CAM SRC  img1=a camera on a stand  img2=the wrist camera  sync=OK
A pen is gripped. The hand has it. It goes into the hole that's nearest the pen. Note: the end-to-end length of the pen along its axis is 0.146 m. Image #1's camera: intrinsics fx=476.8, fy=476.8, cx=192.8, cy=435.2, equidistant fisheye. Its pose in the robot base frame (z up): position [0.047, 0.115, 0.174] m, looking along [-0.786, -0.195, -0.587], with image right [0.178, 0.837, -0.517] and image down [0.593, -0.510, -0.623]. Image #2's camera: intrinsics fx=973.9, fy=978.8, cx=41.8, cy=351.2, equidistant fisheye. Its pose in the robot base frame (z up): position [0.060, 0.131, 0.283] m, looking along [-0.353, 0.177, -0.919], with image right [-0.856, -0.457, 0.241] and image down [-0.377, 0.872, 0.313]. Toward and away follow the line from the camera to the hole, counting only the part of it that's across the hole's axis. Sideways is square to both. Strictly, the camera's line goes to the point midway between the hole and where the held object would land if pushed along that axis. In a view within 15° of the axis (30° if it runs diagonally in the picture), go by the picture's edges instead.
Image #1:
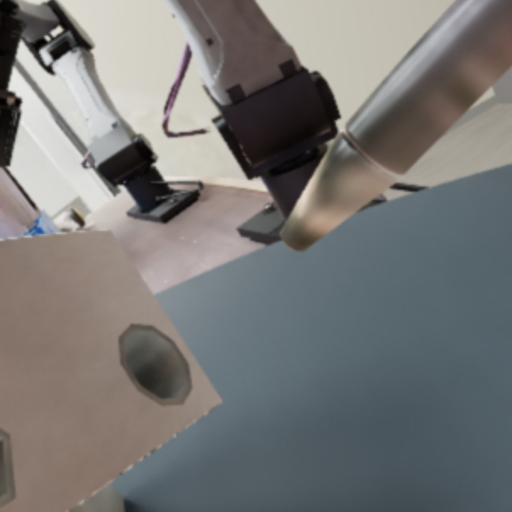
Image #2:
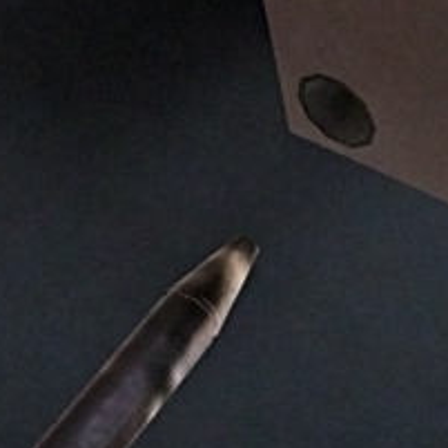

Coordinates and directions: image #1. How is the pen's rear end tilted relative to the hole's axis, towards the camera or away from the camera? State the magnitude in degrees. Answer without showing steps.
10.8° towards

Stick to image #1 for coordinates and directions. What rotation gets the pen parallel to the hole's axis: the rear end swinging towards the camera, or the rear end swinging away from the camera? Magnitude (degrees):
10.8° away

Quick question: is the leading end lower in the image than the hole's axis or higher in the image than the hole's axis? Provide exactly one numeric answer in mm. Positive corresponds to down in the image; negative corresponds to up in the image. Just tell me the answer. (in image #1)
-3

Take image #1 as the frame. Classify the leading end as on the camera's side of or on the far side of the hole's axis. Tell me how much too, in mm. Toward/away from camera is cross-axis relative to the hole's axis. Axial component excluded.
2 mm to the far side

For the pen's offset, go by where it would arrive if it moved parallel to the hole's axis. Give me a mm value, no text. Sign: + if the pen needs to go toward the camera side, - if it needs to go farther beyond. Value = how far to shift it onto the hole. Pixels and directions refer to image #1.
2

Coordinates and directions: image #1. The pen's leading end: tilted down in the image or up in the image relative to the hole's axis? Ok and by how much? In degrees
11.2° down

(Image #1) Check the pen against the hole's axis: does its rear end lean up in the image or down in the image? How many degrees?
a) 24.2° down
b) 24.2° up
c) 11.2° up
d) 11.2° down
c
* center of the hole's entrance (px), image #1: (157, 363)
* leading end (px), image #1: (290, 242)
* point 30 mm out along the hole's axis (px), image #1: (298, 260)
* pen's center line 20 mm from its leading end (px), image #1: (383, 139)
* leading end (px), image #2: (248, 244)
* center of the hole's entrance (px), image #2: (335, 111)
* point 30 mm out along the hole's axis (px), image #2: (232, 229)
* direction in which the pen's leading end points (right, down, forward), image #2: [0.60, -0.65, 0.46]
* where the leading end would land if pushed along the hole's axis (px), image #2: (350, 124)
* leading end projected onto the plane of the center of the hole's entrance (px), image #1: (153, 347)
